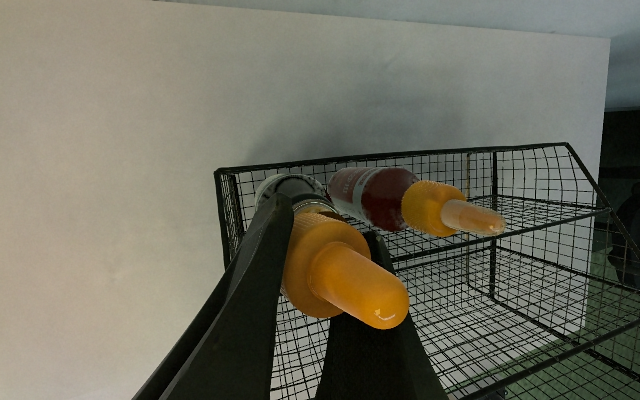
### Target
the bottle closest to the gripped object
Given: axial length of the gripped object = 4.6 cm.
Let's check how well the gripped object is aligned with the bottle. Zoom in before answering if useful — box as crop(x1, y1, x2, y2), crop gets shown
crop(210, 130, 480, 400)
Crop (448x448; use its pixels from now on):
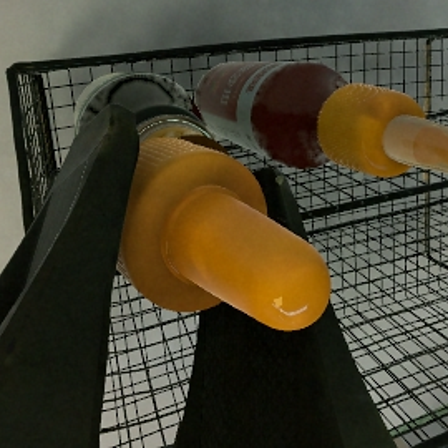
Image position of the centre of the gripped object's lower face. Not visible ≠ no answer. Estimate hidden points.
[161, 207]
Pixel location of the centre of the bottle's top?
[190, 183]
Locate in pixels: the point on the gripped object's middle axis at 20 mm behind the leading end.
[203, 236]
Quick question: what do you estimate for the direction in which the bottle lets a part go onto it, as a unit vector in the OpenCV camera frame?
[-0.28, -0.12, 0.95]
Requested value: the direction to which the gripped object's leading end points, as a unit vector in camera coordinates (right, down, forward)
[-0.43, -0.04, 0.90]
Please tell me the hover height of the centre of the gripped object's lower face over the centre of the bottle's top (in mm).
10
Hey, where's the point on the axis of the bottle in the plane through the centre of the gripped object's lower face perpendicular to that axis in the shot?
[202, 194]
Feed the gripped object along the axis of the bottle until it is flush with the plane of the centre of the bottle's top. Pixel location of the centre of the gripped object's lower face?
[153, 194]
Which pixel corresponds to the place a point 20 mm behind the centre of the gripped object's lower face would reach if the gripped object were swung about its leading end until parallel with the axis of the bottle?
[187, 246]
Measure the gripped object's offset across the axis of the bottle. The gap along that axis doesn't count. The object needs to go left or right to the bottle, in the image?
Right
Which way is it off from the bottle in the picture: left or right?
Left
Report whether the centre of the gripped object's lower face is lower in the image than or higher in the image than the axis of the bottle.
Lower
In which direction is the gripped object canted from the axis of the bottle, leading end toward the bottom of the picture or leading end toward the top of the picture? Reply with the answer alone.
Down
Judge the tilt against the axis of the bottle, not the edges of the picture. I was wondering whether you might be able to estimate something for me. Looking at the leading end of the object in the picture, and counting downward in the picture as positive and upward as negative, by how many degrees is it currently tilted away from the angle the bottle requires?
+4°
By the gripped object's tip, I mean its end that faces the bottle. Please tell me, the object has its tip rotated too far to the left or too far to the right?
Too far to the left.
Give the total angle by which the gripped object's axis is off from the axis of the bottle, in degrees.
10
